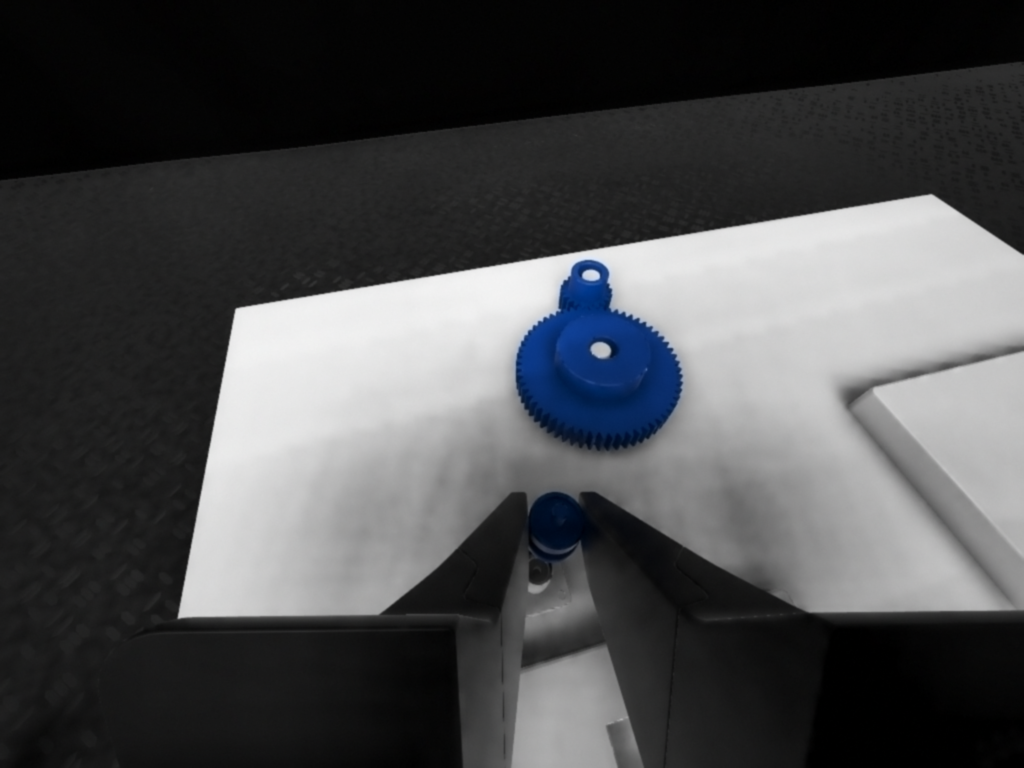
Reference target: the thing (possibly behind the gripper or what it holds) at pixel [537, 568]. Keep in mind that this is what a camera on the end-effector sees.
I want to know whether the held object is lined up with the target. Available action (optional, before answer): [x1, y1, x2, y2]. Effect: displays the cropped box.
[450, 450, 630, 630]
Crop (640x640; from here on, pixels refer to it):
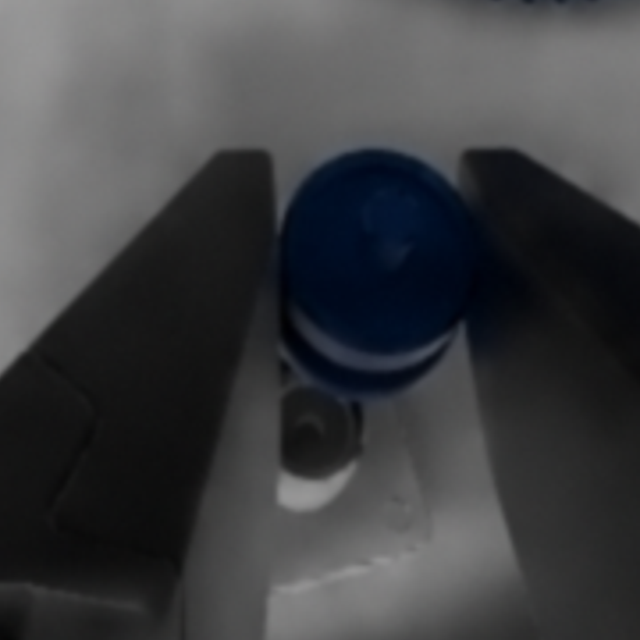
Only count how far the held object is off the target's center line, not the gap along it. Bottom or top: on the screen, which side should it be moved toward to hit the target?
bottom
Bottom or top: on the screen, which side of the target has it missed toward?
top
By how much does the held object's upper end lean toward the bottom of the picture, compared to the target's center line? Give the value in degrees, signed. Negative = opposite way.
+1
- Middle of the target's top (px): (311, 422)
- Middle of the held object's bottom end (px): (360, 298)
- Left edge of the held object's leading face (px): (263, 298)
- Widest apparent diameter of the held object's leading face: 205 px
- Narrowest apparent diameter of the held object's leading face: 190 px
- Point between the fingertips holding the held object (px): (348, 220)
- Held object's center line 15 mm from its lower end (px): (380, 247)
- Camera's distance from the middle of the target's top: 11.6 cm
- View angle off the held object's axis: 14°
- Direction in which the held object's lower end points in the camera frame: [-0.01, 0.54, 0.84]
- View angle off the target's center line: 10°
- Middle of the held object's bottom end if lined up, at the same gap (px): (313, 416)
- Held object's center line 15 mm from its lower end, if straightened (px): (379, 242)
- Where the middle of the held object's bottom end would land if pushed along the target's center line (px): (357, 305)
